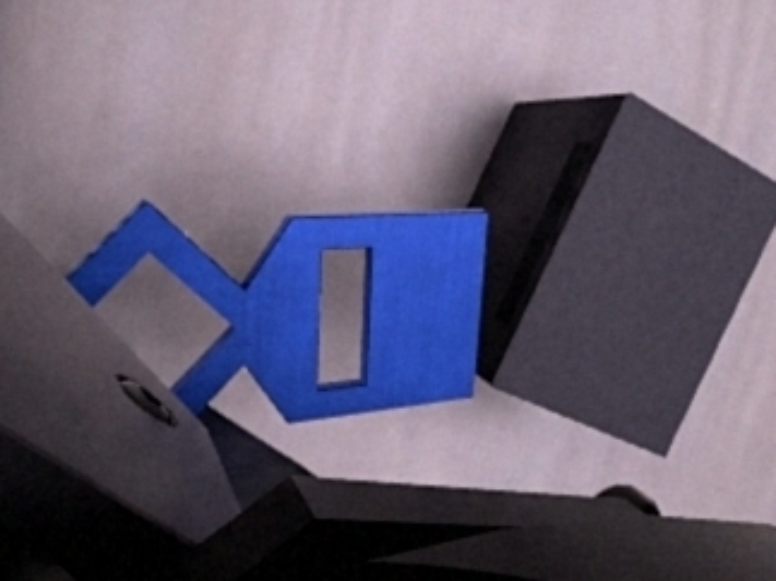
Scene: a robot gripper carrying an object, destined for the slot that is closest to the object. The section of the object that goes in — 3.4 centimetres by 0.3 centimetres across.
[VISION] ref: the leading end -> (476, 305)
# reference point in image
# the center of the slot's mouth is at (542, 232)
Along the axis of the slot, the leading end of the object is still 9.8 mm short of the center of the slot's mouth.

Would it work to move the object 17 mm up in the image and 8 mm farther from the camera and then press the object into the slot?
Not yet. Swing the object's rear end 24 degrees up in the image and 9 degrees farther from the camera, pivoting on its leading end. Twist it 2 degrees counterclockwise, as seen from its rear end. Then make that move, and slide it straight in.
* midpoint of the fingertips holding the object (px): (119, 358)
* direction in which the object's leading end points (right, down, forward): [0.91, -0.05, 0.41]
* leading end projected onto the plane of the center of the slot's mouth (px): (521, 325)
